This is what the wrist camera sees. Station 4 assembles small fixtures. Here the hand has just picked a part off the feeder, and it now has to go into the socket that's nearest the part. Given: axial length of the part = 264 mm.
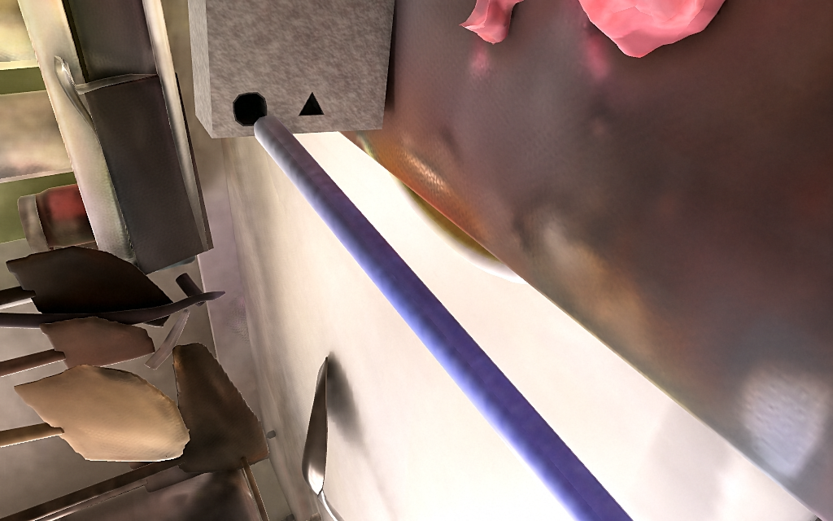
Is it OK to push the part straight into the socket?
Not yet. Swing the part's tail end 4° left and 9° up in the image, pivoting on its leading end. Move the part 1 mm left and 1 mm up in the image. Then push it straight in.
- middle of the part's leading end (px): [265, 125]
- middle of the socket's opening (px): [250, 109]
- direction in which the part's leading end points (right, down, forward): [-0.55, -0.60, 0.59]
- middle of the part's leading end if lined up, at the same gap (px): [261, 120]
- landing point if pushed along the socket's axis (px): [254, 114]
